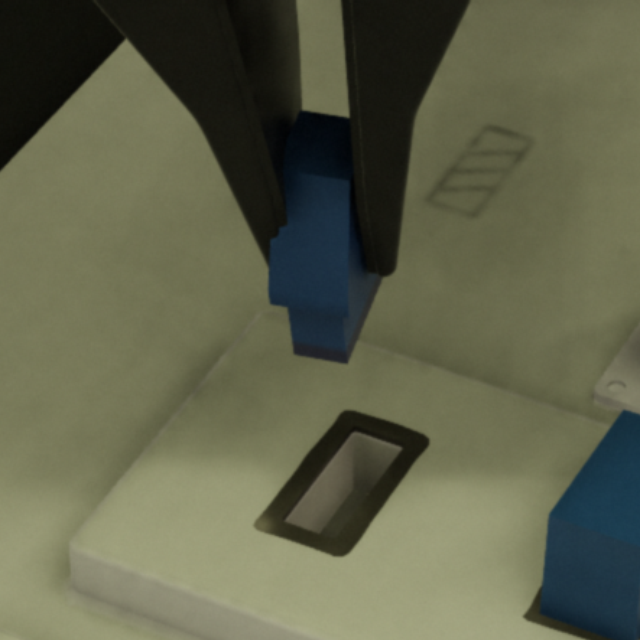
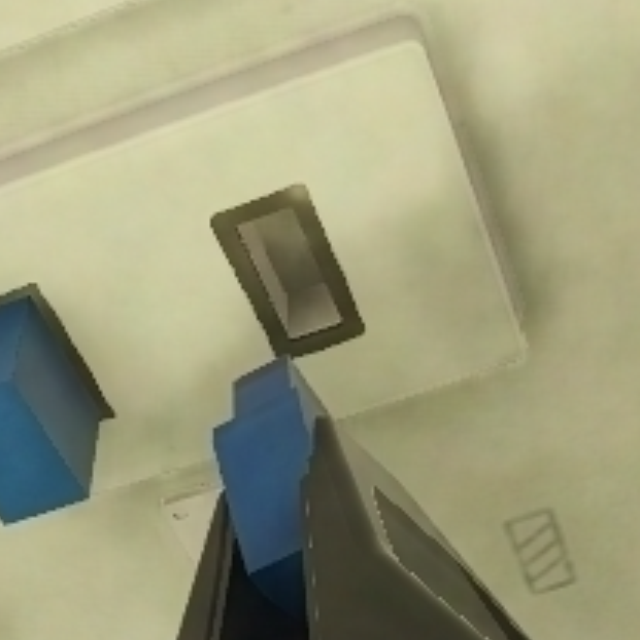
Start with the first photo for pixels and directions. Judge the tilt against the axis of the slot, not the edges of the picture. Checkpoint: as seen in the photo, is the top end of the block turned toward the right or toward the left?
left
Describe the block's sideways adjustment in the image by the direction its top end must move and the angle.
Right, 5°
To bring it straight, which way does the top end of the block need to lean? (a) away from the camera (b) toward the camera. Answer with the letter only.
a
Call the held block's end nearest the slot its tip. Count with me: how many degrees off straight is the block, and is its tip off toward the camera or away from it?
6 degrees, away from the camera.
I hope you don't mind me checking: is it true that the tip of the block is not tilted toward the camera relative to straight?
Yes
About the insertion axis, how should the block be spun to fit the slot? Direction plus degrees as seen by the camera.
CW 10°
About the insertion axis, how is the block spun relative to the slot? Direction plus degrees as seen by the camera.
CCW 10°
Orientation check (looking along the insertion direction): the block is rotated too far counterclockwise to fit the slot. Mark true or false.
True
